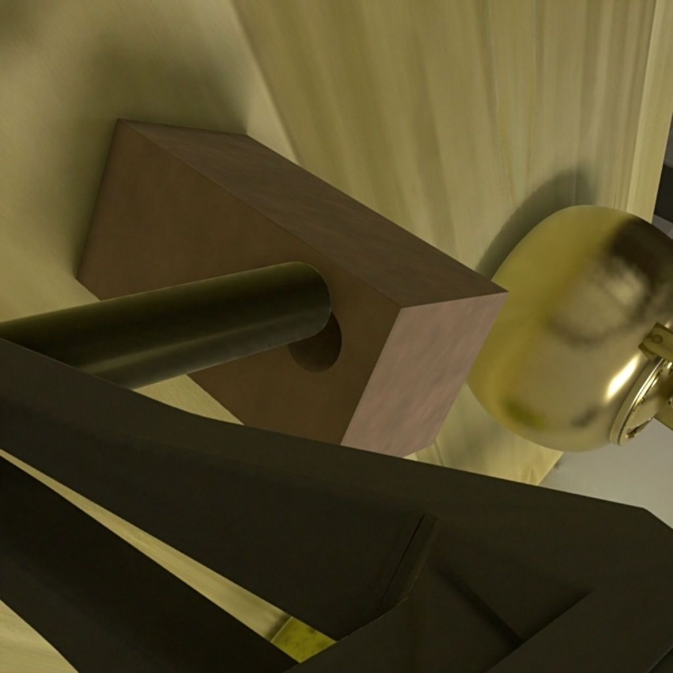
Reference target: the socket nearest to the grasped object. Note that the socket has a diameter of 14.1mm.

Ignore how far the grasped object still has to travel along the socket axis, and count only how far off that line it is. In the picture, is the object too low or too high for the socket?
It's too high in the picture.
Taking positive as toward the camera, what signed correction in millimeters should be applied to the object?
-9.4 mm
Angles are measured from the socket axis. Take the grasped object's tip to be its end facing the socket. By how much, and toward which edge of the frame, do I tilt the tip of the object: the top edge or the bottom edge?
6° toward the bottom edge
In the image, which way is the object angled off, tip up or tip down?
Tip up
